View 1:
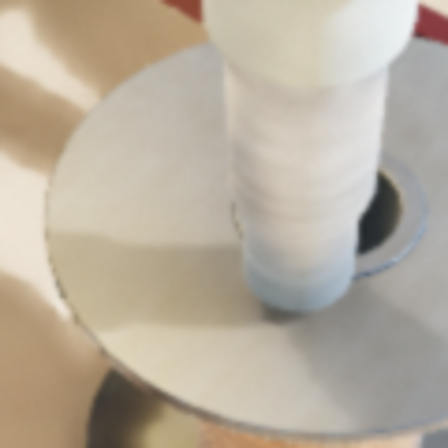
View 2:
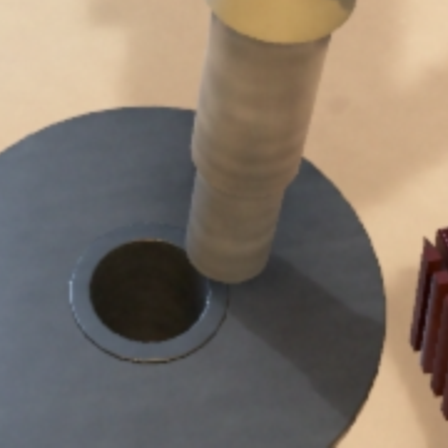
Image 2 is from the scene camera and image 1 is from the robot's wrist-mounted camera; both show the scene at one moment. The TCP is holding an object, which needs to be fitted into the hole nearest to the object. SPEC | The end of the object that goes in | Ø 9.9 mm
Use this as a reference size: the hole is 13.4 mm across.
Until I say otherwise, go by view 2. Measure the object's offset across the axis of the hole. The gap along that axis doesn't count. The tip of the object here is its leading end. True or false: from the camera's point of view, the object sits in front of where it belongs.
False

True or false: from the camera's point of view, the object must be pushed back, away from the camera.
False

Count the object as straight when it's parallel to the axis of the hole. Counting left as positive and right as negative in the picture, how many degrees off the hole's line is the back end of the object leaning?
-3.7°

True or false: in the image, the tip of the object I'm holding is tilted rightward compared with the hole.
False

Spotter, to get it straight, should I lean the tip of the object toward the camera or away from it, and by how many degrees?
Away from the camera, 3.0°

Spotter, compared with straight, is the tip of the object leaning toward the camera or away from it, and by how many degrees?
Toward the camera, 3.0°
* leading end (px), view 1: [298, 273]
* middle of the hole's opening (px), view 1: [330, 205]
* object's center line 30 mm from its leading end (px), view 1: [304, 116]
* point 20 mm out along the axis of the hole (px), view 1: [339, 91]
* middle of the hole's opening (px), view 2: [148, 289]
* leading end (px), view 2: [226, 251]
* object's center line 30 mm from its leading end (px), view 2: [258, 87]
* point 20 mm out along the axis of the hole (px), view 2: [149, 195]
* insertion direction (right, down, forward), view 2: [0.04, 0.61, 0.79]
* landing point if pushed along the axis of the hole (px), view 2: [226, 258]
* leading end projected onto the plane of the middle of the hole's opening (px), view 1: [297, 280]

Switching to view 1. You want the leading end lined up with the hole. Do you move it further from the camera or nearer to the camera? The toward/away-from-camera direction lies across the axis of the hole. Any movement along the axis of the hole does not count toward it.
further

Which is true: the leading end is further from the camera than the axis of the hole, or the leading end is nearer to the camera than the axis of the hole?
nearer
